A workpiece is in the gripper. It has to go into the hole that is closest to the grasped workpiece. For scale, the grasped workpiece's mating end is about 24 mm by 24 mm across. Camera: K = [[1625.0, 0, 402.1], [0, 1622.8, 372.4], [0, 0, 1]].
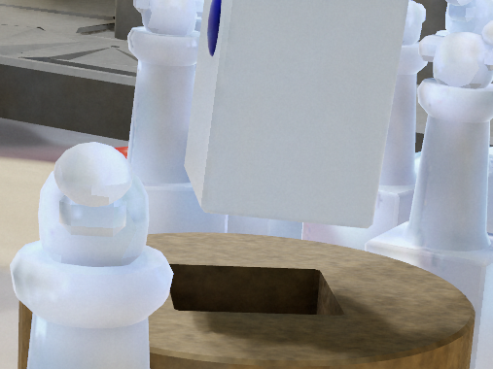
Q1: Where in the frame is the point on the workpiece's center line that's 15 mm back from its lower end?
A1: [289, 95]
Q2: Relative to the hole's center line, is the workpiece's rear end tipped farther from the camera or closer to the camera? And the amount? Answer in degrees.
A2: 1 degree closer
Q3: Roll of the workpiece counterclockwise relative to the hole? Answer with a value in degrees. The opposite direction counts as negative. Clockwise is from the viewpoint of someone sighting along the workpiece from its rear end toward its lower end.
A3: 1
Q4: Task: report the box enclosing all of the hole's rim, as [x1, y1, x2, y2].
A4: [163, 263, 345, 315]
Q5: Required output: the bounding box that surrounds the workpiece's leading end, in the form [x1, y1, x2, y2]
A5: [183, 169, 373, 230]
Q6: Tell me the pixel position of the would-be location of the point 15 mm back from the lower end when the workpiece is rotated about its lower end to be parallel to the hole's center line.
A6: [282, 94]
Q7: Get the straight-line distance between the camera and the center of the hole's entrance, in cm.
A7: 24.6 cm
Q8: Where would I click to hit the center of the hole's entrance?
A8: [251, 288]
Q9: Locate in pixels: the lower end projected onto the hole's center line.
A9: [257, 185]
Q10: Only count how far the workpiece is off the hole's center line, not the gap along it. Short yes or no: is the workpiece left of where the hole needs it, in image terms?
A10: No
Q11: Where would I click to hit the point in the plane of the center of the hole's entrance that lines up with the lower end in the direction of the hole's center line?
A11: [267, 304]
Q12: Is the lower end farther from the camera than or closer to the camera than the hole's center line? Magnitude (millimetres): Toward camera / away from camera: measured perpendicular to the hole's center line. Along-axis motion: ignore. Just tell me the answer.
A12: 7.8 mm closer
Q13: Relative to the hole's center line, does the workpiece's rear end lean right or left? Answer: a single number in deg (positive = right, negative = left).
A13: 4
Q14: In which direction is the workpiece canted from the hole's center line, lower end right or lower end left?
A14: left
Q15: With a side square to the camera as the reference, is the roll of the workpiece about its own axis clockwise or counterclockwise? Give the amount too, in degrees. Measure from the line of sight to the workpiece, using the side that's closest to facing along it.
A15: 11 degrees counterclockwise
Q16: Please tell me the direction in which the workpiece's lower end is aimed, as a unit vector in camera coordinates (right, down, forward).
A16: [-0.16, 0.93, 0.33]
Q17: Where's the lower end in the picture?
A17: [274, 199]
